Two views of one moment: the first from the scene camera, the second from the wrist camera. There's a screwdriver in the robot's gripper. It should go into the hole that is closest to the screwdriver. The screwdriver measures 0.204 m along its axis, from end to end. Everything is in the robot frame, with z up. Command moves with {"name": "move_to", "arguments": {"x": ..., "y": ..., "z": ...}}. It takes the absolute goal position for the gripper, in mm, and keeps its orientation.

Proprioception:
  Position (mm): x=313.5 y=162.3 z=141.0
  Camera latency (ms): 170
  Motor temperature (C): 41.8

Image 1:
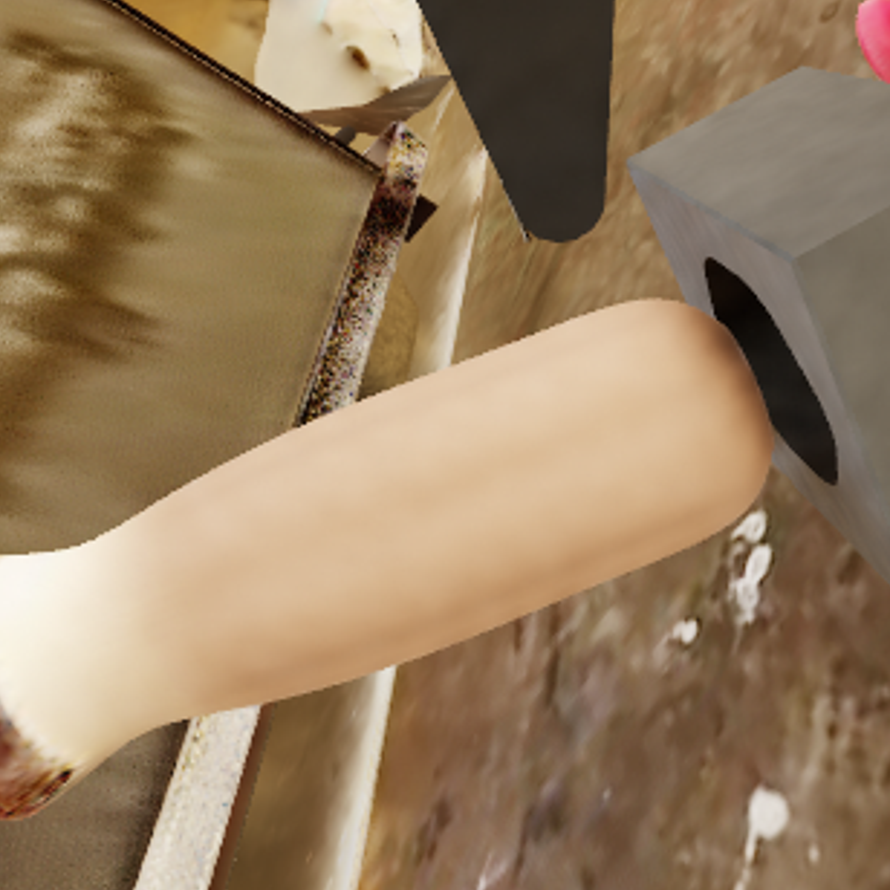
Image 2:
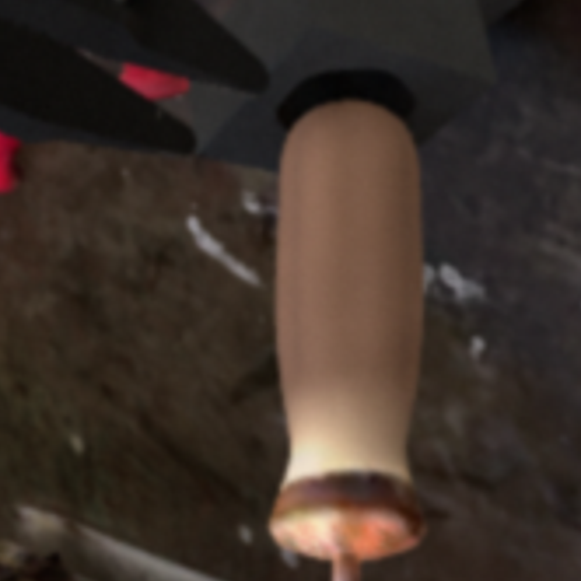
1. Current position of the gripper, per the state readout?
x=313.5 y=162.3 z=141.0
